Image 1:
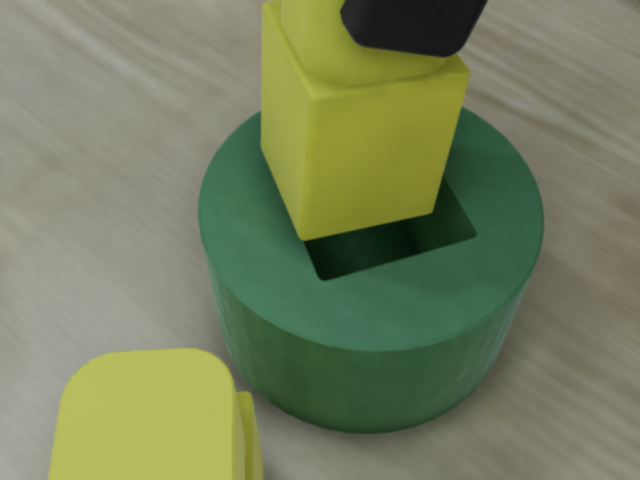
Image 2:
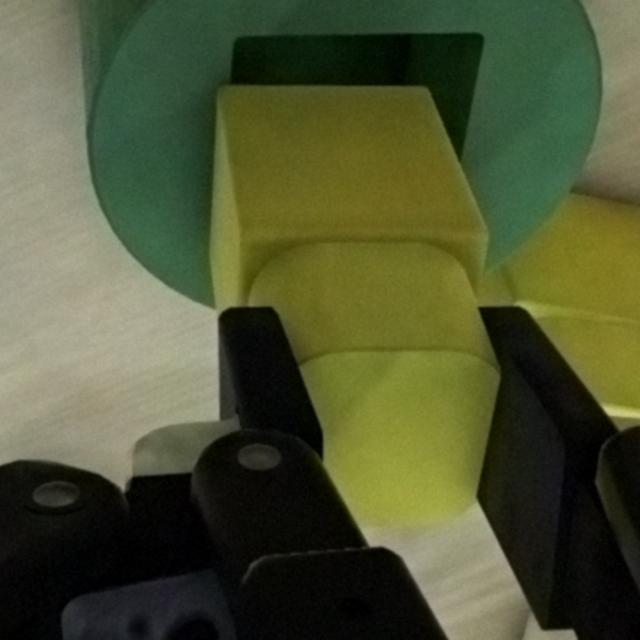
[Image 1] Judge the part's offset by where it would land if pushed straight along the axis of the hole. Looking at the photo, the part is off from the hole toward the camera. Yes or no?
No
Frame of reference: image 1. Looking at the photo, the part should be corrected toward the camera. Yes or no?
Yes
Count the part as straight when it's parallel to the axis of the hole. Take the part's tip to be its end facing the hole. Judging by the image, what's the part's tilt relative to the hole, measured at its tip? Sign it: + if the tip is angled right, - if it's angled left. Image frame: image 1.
-4°
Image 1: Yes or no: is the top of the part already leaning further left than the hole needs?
no
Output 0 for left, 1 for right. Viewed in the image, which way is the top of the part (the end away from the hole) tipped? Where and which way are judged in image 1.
1
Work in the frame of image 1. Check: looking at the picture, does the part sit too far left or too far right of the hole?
Too far left
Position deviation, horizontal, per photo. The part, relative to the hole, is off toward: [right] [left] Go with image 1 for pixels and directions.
Left
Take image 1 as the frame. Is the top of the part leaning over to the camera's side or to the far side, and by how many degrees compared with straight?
To the far side, 4 degrees.
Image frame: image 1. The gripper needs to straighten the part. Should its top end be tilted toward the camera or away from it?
toward
